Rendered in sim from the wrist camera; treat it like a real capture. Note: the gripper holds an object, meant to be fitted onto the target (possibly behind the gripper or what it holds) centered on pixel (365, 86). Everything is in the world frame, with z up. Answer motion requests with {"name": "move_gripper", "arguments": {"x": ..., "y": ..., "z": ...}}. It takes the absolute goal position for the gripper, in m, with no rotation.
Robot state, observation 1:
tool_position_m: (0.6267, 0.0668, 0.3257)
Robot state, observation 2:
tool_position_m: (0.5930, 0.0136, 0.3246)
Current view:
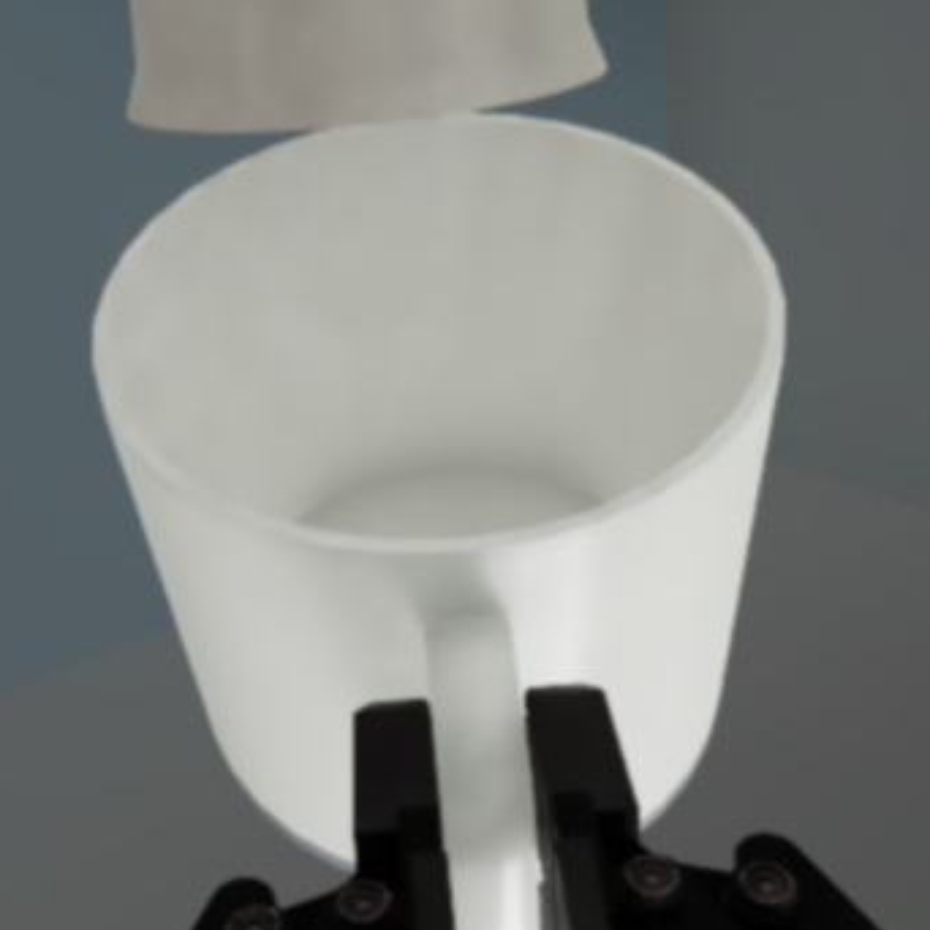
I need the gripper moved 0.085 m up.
{"name": "move_gripper", "arguments": {"x": 0.5930, "y": 0.0136, "z": 0.4096}}
